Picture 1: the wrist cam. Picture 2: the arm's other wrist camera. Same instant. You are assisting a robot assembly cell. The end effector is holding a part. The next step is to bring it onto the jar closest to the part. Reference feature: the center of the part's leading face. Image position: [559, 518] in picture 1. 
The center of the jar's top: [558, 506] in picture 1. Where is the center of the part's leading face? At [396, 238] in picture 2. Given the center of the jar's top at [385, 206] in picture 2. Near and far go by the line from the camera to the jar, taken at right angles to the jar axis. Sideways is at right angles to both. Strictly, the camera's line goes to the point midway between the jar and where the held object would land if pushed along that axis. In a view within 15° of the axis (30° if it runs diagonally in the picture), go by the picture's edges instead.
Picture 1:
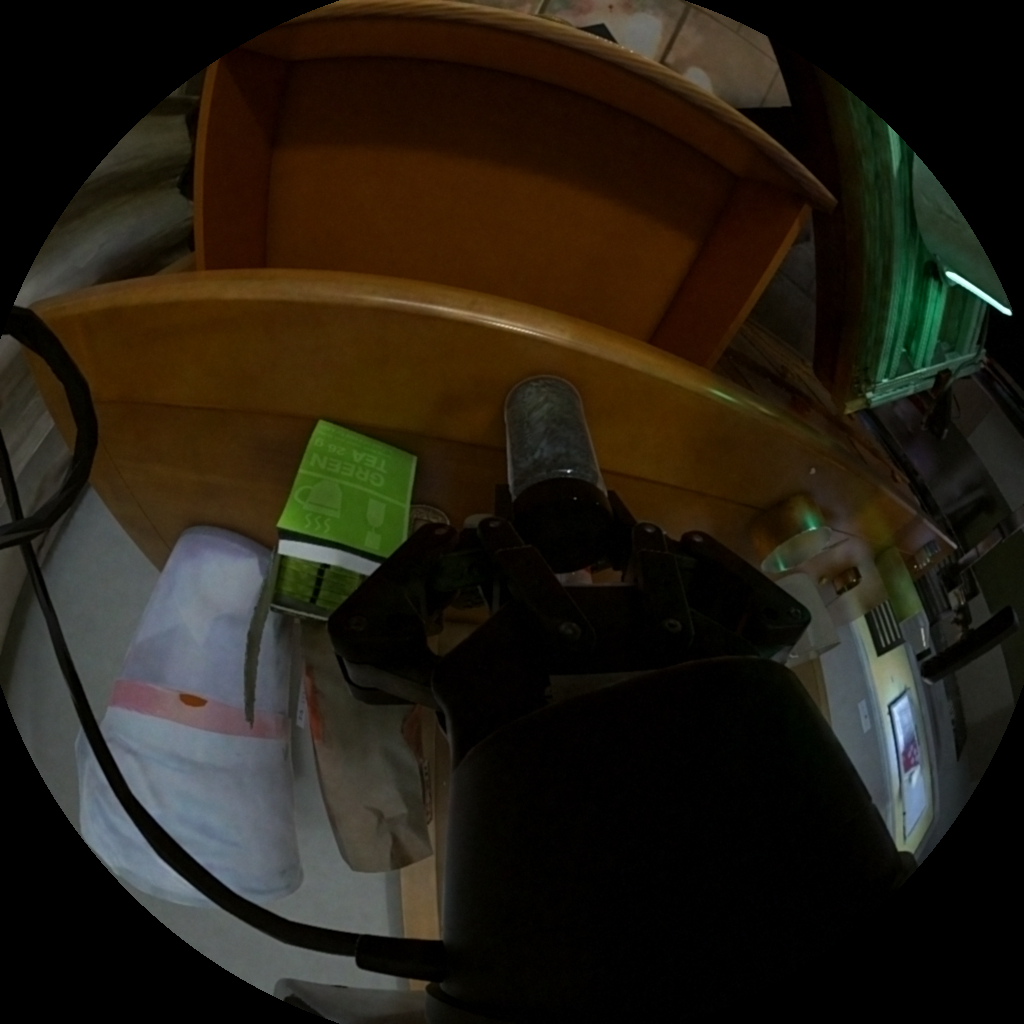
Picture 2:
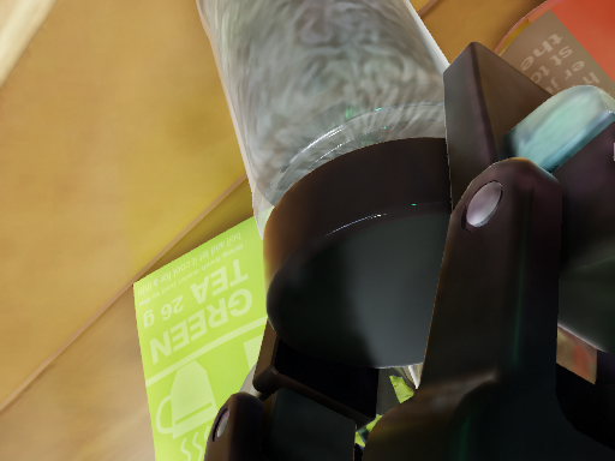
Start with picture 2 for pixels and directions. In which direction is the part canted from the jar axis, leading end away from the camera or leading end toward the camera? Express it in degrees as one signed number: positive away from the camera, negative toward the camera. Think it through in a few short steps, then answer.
Leading end at [396, 238]
10 mm back along its center line: [408, 288]
If it were straight, that would be at [419, 288]
The difference has a component of 3.6 px toward the camera
At about 2.73 px/mm, that's 3.6 / 2.73 = 1.3 mm
Its back end leans asin(1.3 / 10) = 7° that way, so its leading end points away from the camera
Answer: 7
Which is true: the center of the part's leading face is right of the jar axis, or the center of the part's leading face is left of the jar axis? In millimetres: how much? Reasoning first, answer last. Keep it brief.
Leading end at [396, 238], jar at [385, 206]
Gap along the axis ≈ 6.7 mm
Pushed straight on, it lands at [383, 207]
Its miss has a component of 2.1 px left
Scale that way ≈ 5.83 px/mm
Offset = 2.1 / 5.83 = 0.4 mm
Answer: 0.4 mm left
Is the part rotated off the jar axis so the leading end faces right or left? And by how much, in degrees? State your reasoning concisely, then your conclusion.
Leading end at [396, 238]
10 mm back along its center line: [408, 288]
If it were straight, that would be at [419, 288]
The difference has a component of 9.5 px left
At about 6.44 px/mm, that's 9.5 / 6.44 = 1.5 mm
Its back end leans asin(1.5 / 10) = 9° that way, so its leading end points right
Answer: 9° right
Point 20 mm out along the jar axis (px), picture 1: [564, 545]
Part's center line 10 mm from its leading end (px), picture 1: [562, 535]
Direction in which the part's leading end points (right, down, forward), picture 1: [-0.01, -0.67, 0.75]
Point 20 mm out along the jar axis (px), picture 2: [429, 305]
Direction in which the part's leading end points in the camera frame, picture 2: [-0.08, -0.77, 0.63]
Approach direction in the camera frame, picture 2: [-0.26, -0.79, 0.56]
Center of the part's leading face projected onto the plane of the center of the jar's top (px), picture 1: [557, 506]
